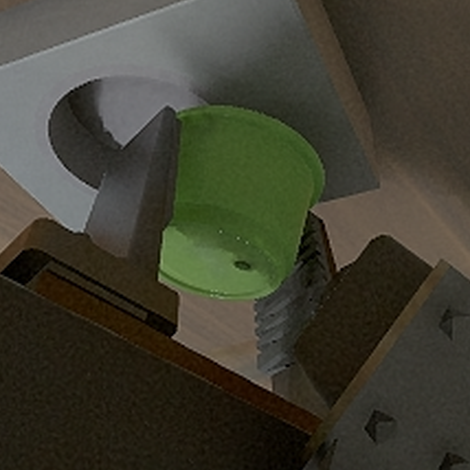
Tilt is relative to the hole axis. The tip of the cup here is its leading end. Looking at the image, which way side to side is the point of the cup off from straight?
Right
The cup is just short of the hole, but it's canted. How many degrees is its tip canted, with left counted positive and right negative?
-9°
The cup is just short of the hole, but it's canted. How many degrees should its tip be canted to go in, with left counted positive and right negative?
+9°
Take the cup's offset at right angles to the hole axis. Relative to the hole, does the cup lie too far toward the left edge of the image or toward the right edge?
It lies too far toward the right edge.
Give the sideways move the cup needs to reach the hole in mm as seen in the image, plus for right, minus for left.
-27.6 mm
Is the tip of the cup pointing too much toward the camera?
Yes
